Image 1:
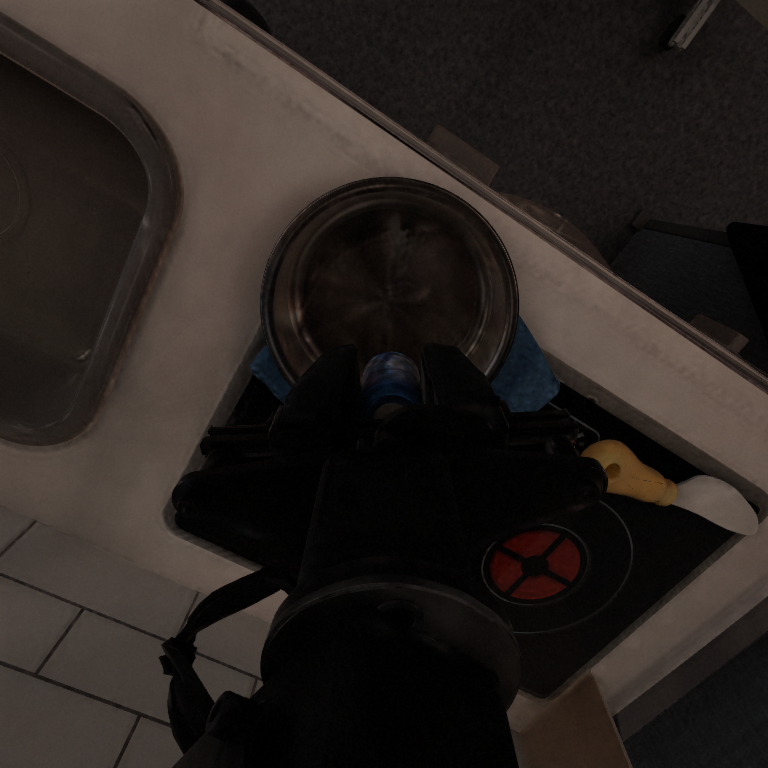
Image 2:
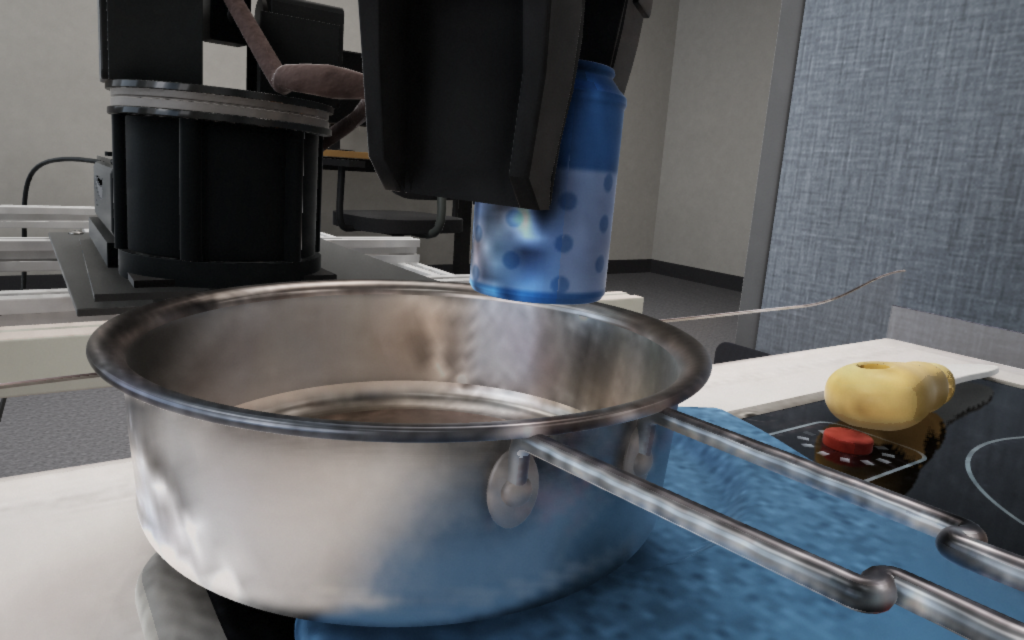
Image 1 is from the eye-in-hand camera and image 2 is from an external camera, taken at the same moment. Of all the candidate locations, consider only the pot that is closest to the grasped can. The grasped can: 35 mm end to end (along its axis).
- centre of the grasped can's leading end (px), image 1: (391, 377)
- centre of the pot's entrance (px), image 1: (388, 316)
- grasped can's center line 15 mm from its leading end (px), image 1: (391, 394)
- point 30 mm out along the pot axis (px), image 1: (387, 341)
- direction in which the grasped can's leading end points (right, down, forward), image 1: [0.01, -0.40, 0.92]
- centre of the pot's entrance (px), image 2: (415, 326)
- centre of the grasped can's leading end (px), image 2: (536, 292)
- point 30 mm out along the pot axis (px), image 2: (422, 148)
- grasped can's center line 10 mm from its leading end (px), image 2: (541, 229)
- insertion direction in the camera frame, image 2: [-0.07, 0.98, 0.21]
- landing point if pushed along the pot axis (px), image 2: (532, 345)
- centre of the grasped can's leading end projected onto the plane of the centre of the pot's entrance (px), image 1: (391, 369)
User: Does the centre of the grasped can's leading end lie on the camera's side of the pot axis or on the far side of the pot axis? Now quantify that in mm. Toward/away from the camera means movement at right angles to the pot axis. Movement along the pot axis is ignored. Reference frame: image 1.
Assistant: far side, 21 mm
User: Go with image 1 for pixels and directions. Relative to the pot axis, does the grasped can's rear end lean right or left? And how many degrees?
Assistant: right, 1 degree
